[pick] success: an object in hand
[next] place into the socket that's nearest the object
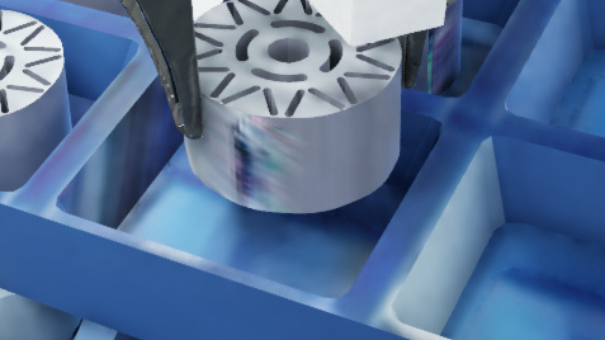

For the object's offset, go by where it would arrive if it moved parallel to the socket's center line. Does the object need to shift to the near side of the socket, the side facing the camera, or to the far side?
near

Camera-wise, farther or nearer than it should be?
Farther

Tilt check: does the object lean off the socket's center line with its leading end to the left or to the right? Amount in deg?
left, 0.2°
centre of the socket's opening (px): (250, 164)
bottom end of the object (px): (290, 143)
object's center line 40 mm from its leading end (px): (288, 51)
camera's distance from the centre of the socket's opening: 59.7 cm
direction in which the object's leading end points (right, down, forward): [0.12, 0.85, 0.52]

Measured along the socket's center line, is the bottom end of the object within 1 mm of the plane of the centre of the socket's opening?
no
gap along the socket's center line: 4 mm
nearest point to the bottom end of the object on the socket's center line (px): (250, 155)
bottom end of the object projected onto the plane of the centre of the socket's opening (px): (291, 151)
